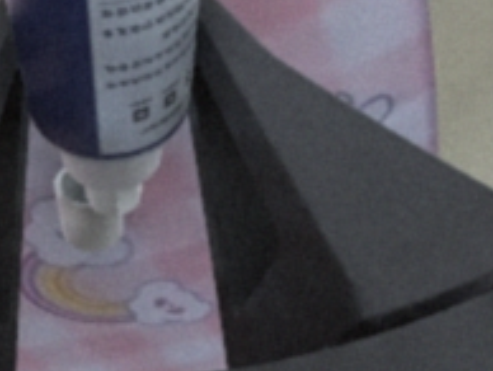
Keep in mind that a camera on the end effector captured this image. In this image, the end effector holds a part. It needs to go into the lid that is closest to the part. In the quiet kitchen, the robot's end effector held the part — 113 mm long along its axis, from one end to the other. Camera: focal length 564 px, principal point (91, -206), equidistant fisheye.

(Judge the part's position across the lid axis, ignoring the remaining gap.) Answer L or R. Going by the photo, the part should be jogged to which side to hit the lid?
L

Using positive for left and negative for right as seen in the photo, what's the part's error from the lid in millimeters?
-6.2 mm

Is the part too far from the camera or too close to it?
Too close to the camera, by 9.0 mm.

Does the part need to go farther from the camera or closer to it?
Farther from the camera, by 9.0 mm.

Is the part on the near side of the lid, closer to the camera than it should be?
Yes

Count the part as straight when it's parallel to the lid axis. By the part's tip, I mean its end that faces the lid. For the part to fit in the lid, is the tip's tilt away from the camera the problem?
Yes

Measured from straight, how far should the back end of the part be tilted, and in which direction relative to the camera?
14°, away from the camera
